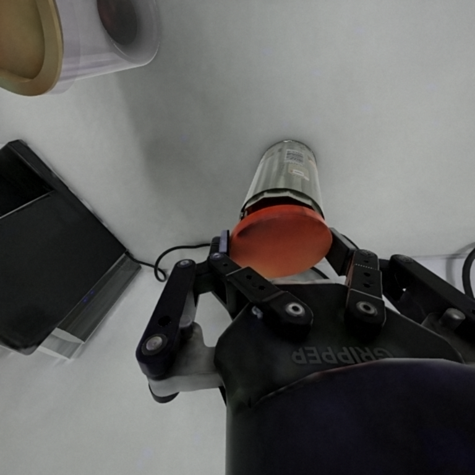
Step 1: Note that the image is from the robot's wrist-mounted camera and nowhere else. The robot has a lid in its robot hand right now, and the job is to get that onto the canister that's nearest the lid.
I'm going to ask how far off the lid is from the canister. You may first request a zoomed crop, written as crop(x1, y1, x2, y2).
crop(190, 160, 340, 310)
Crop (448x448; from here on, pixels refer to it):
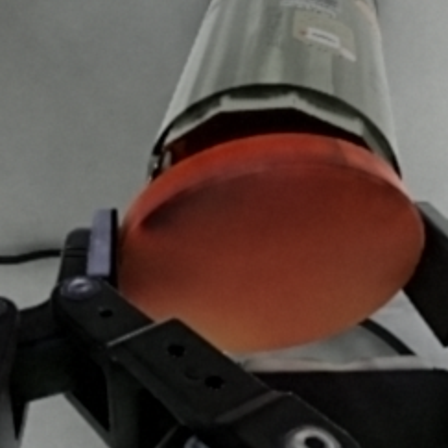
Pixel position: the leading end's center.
[259, 246]
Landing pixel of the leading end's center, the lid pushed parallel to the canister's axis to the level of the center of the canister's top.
[263, 213]
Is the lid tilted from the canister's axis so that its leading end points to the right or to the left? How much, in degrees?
Left, 15.0°
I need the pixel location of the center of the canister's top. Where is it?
[264, 215]
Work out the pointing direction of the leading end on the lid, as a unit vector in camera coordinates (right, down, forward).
[-0.03, -0.75, 0.66]
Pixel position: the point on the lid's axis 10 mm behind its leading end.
[266, 276]
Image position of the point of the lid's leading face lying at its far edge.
[246, 324]
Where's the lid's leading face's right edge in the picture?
[403, 235]
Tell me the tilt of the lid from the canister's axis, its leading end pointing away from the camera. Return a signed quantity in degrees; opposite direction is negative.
-7.1
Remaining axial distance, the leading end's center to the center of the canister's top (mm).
13.6 mm
